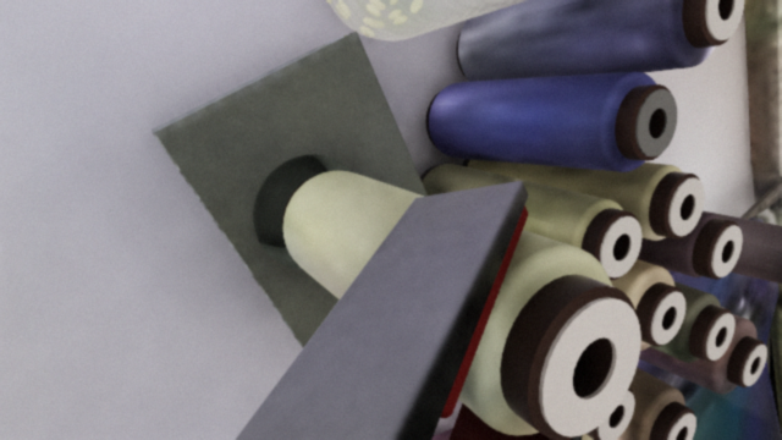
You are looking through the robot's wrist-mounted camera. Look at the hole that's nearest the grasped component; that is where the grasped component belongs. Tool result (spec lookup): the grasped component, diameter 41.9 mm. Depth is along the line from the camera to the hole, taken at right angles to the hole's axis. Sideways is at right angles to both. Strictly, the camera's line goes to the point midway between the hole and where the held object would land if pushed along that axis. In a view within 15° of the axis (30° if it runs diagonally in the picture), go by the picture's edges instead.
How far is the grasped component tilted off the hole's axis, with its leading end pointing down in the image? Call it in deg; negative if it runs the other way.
1
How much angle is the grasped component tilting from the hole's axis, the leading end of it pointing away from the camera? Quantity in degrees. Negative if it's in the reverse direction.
1
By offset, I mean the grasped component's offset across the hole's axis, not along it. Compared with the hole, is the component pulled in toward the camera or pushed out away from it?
Pushed out
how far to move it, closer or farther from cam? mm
closer, 5.7 mm
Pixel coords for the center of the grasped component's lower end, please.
(330,221)
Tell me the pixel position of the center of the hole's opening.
(313,213)
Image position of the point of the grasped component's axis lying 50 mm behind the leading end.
(389,253)
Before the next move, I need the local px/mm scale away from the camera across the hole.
2.3
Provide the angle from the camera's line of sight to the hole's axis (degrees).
22°
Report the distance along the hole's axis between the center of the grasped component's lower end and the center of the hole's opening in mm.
5.4 mm
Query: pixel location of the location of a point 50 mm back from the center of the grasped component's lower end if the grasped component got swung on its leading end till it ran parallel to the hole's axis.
(390,255)
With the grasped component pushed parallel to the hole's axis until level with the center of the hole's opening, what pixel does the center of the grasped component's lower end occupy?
(326,218)
